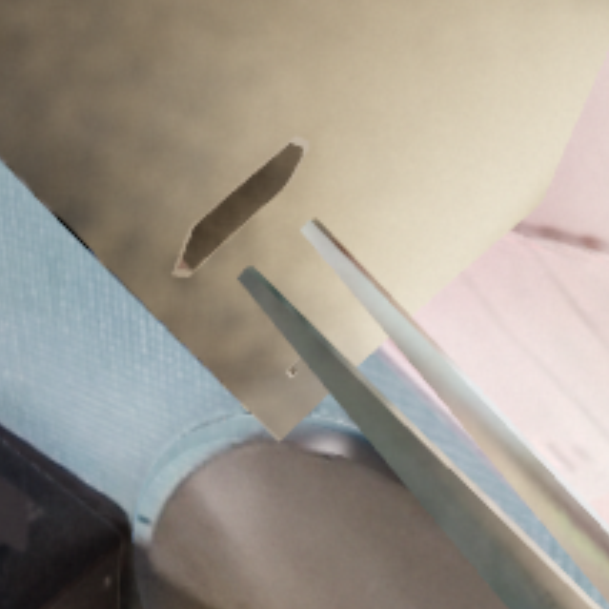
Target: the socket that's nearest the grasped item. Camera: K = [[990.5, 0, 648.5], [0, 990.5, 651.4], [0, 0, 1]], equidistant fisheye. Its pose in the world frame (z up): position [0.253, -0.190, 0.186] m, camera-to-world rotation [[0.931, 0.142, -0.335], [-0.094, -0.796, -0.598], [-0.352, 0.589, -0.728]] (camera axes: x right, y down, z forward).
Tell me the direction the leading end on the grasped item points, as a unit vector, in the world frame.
[-0.66, 0.75, -0.06]
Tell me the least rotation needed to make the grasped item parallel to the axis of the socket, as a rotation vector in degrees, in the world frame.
[3, 2, -1]
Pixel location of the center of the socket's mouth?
[239, 207]
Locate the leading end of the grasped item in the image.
[274, 246]
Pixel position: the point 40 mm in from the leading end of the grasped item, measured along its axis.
[567, 563]
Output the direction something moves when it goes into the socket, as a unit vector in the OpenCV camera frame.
[-0.68, -0.70, -0.23]
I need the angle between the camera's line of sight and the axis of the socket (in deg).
69°
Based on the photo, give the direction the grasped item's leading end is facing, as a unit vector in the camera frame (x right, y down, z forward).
[-0.67, -0.72, -0.18]
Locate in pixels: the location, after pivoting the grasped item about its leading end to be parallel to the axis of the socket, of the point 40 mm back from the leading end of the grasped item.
[574, 553]
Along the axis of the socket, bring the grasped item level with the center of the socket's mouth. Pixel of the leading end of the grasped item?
[238, 209]
